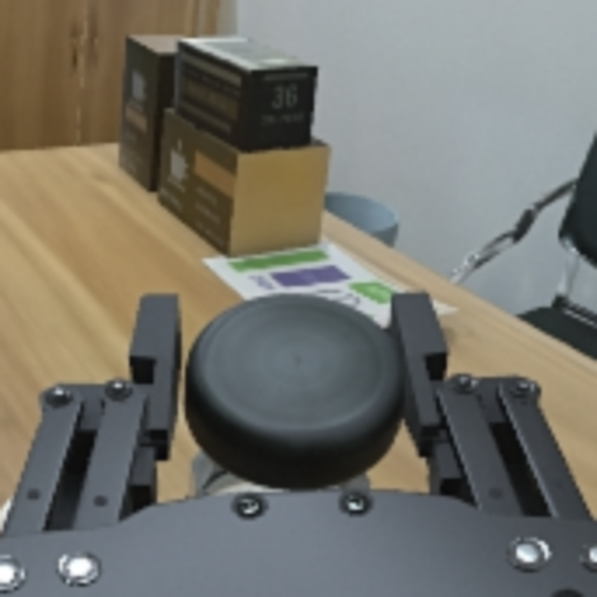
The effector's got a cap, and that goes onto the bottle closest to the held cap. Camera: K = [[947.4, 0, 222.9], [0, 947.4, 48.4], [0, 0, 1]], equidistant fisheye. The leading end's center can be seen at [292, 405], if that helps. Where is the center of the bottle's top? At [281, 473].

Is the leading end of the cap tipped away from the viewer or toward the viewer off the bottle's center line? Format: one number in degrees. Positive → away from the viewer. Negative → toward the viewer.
16.8
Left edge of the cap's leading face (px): [185, 391]
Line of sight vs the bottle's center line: 53.7°
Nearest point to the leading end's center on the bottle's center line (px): [291, 406]
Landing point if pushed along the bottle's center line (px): [283, 472]
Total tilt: 16.9°
